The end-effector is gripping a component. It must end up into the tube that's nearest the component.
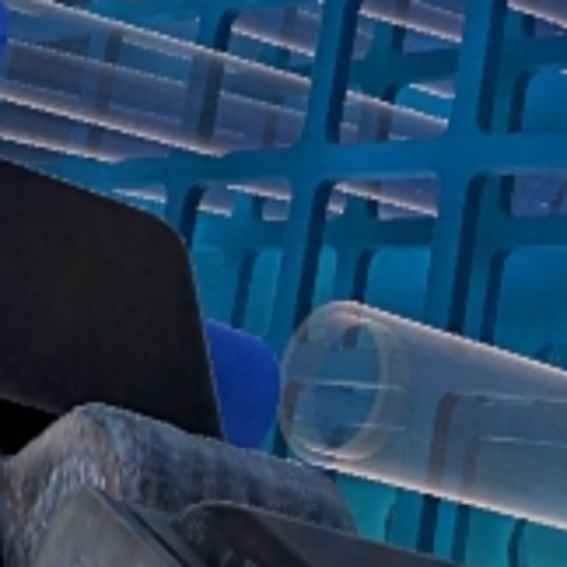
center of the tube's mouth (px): (331, 381)
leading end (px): (246, 406)
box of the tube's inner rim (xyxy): [284, 314, 380, 450]
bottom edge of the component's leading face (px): (225, 473)
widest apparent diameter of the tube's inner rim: 141 px
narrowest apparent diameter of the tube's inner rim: 93 px
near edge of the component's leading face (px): (280, 415)
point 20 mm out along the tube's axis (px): (115, 319)
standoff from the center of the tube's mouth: 1.7 mm
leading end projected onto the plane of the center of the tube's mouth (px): (263, 411)
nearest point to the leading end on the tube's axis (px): (314, 376)
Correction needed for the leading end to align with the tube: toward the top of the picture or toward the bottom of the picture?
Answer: up
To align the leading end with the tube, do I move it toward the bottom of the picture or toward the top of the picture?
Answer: up
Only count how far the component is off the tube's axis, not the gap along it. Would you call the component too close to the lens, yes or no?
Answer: No
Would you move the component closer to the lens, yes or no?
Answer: Yes
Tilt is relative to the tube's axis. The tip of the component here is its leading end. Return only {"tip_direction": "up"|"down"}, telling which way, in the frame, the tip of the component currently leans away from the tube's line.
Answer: {"tip_direction": "down"}
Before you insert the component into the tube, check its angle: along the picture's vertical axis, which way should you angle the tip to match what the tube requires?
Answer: Up
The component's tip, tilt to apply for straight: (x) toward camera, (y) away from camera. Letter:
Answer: y
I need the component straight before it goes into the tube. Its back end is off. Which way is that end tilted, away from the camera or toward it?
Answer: Away from the camera.
